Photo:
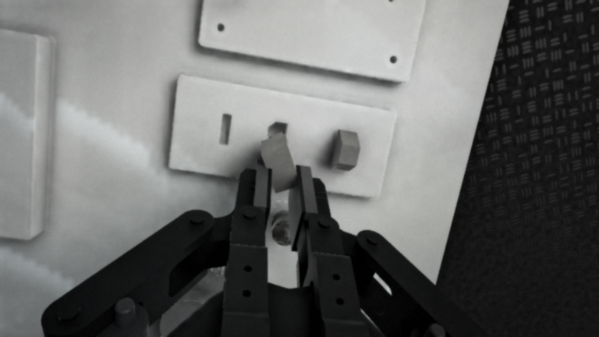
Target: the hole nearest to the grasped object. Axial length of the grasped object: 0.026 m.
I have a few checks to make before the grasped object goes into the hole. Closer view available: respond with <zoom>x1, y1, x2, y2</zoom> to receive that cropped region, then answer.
<zoom>210, 100, 310, 200</zoom>
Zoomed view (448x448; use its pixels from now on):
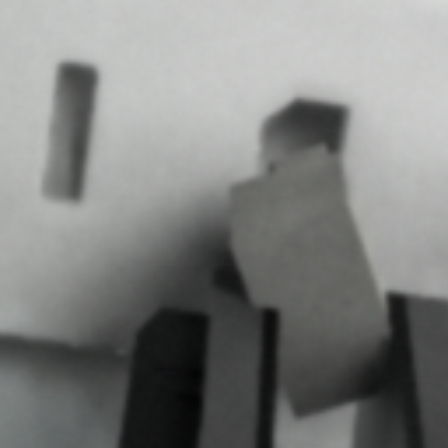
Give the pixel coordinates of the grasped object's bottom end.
(312, 219)
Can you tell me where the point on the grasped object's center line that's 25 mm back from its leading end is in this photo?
(321, 311)
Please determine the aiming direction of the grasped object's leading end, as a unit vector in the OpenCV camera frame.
[-0.08, -0.42, 0.90]
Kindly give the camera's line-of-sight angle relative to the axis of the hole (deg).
8°
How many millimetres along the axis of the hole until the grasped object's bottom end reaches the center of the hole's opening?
Can't tell exactly from nearly end-on: probably 5 to 27 mm. A look from the side would settle it.
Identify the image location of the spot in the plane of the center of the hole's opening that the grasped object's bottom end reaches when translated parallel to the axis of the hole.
(310, 205)
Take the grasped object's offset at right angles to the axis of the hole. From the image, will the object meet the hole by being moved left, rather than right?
Yes
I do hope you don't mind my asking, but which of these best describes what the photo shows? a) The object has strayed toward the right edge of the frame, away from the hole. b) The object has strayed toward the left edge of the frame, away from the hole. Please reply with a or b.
a
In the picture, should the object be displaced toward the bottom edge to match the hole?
No
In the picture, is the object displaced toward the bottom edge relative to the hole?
Yes
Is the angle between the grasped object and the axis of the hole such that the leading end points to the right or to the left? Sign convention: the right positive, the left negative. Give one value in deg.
-1
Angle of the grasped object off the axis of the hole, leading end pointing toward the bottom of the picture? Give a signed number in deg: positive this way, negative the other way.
-13
